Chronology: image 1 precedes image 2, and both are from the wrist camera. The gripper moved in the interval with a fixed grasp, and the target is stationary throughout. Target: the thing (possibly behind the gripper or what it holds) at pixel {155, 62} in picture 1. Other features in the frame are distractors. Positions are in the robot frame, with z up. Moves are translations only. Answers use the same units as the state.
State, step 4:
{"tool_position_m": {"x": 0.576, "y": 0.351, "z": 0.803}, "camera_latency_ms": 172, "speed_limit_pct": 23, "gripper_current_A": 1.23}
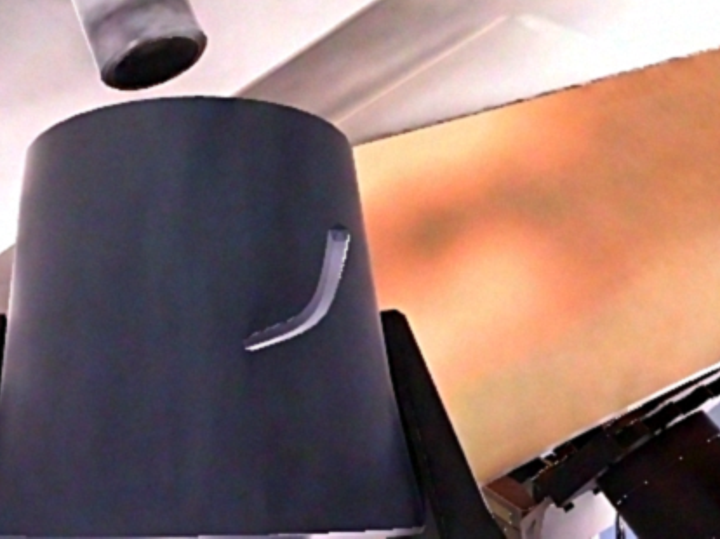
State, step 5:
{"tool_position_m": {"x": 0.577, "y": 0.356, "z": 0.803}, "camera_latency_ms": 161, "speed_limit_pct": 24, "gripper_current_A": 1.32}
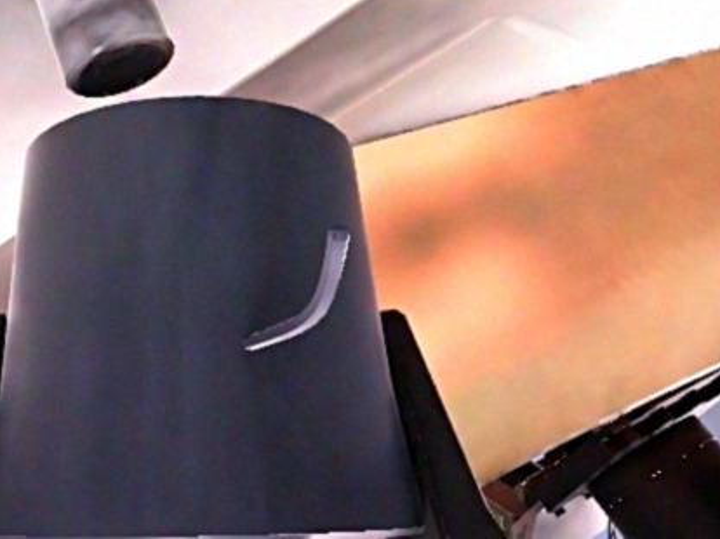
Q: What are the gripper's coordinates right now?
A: {"x": 0.577, "y": 0.356, "z": 0.803}
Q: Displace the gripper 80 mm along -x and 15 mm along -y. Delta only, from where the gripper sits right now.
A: {"x": -0.080, "y": -0.015, "z": 0.000}
